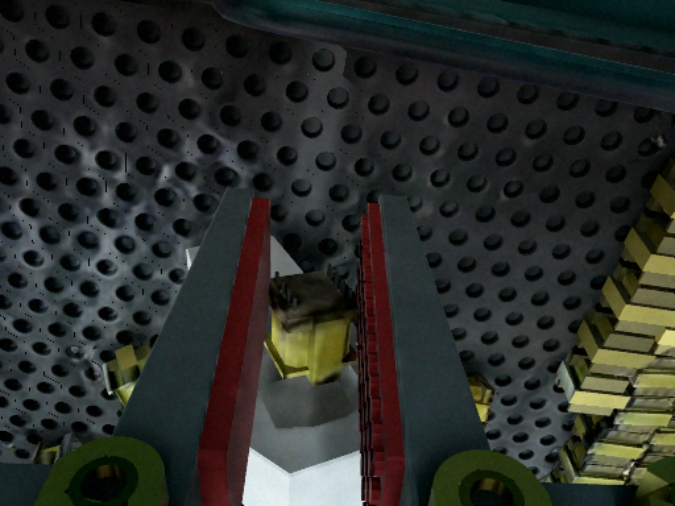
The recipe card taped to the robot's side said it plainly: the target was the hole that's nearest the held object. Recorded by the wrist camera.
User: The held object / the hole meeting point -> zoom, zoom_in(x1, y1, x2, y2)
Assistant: zoom_in(160, 146, 520, 506)
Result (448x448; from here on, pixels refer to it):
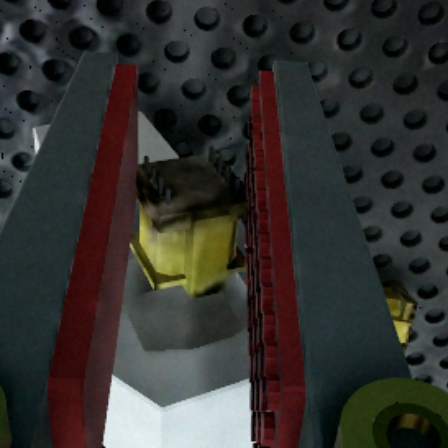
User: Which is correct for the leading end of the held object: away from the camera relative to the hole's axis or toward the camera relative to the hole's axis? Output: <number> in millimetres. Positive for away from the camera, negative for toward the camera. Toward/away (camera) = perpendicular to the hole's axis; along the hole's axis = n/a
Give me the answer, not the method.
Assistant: -5.4
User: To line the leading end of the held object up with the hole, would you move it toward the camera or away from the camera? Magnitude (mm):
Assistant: 5.4 mm away
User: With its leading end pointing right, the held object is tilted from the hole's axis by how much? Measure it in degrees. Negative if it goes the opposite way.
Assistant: -1
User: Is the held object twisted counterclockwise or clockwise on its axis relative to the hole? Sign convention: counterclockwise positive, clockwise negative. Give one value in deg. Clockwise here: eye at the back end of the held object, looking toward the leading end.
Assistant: -2
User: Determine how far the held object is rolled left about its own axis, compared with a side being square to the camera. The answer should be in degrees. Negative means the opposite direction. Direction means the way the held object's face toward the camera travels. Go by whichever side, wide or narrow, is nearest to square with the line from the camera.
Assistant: -22
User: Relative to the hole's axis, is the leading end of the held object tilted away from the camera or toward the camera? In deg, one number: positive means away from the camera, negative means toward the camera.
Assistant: -8
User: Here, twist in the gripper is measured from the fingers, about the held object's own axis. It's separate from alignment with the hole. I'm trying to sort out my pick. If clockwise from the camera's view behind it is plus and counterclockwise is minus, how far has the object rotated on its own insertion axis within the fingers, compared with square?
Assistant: -22°
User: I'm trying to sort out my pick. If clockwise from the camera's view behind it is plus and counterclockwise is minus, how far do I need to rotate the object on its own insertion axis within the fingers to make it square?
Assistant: 22°
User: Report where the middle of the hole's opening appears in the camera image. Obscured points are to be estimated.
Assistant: (184, 293)
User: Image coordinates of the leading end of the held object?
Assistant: (186, 261)
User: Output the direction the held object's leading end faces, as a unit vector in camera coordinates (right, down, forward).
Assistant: [-0.06, 0.89, 0.45]
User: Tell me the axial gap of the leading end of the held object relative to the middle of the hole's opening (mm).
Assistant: 12.3
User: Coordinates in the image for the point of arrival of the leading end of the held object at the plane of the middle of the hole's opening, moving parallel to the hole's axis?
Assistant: (184, 317)
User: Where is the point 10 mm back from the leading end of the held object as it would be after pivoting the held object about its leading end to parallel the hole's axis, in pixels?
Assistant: (188, 211)
